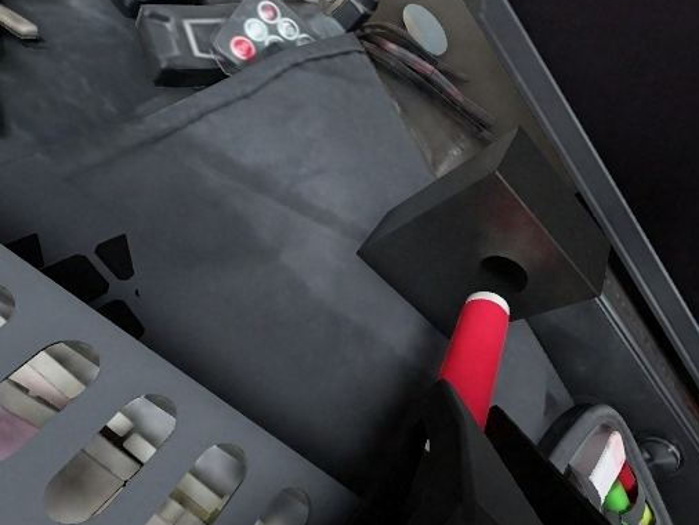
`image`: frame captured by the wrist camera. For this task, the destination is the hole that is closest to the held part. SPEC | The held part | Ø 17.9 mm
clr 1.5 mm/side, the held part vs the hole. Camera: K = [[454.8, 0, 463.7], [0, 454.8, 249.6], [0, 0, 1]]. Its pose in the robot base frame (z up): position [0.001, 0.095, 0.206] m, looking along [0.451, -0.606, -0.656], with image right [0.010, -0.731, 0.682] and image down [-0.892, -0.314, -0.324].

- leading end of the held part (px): (487, 307)
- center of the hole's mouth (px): (502, 275)
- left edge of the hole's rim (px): (478, 265)
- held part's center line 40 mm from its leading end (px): (462, 395)
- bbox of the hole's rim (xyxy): [477, 255, 527, 293]
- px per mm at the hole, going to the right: 2.5
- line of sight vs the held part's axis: 45°
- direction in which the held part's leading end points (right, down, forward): [0.24, -0.58, 0.78]
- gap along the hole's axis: 16.0 mm
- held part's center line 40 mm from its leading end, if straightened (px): (449, 400)
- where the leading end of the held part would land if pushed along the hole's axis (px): (499, 278)
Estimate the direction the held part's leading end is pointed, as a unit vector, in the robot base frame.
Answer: [0.87, -0.46, -0.16]
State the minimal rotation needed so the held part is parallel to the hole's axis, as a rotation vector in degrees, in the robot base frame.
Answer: [-4, -8, 1]
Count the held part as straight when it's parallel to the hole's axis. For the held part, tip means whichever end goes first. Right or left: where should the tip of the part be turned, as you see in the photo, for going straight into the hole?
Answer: right
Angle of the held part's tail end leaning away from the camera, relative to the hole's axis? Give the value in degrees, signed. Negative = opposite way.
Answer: -8
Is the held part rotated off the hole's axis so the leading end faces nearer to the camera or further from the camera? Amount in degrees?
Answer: further, 8°
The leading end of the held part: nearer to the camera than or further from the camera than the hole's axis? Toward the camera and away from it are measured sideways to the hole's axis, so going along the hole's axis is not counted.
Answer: further
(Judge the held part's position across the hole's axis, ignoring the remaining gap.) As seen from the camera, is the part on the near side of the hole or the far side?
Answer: far
